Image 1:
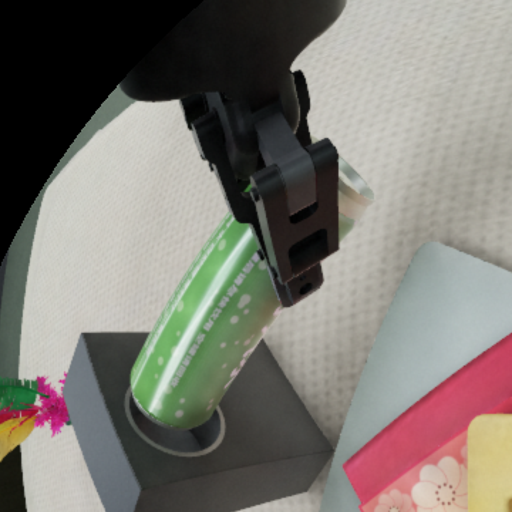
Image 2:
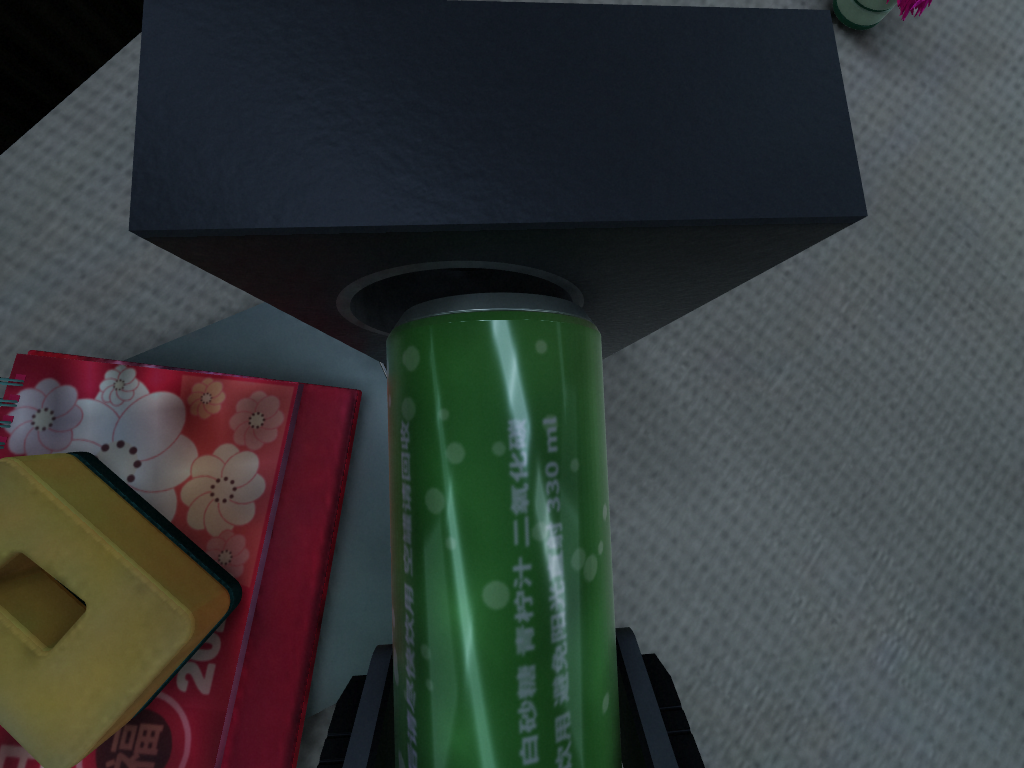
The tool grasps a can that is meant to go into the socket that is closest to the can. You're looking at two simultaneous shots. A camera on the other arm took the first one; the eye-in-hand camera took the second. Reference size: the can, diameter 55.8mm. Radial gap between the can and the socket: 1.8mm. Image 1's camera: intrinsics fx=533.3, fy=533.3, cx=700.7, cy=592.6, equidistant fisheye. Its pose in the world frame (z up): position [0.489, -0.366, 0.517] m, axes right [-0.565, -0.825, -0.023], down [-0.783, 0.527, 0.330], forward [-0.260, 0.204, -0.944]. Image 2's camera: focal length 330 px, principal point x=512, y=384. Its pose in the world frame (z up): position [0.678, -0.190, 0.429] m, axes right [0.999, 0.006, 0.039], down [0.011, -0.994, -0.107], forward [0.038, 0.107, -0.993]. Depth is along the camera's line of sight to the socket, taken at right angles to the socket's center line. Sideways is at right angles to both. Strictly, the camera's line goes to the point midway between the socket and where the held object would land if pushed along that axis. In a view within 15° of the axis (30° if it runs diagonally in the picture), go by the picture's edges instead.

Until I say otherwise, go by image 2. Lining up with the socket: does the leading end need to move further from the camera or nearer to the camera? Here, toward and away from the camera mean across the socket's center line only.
further

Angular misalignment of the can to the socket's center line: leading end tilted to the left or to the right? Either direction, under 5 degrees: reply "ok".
ok

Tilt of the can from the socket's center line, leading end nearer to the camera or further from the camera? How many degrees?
nearer, 4 degrees

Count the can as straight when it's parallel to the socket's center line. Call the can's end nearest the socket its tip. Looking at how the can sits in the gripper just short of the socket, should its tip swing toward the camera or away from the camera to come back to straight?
Its tip should swing 4° away from the camera.
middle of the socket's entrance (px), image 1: x=176, y=412
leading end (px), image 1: x=167, y=399
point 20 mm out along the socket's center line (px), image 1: x=190, y=382
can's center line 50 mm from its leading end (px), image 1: x=212, y=322
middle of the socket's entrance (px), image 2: x=466, y=315
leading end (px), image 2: x=494, y=318
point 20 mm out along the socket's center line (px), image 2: x=469, y=385
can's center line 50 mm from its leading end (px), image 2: x=501, y=503
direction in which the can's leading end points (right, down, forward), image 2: [-0.04, -1.00, 0.04]
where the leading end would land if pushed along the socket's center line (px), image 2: x=494, y=310
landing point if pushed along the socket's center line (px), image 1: x=166, y=402
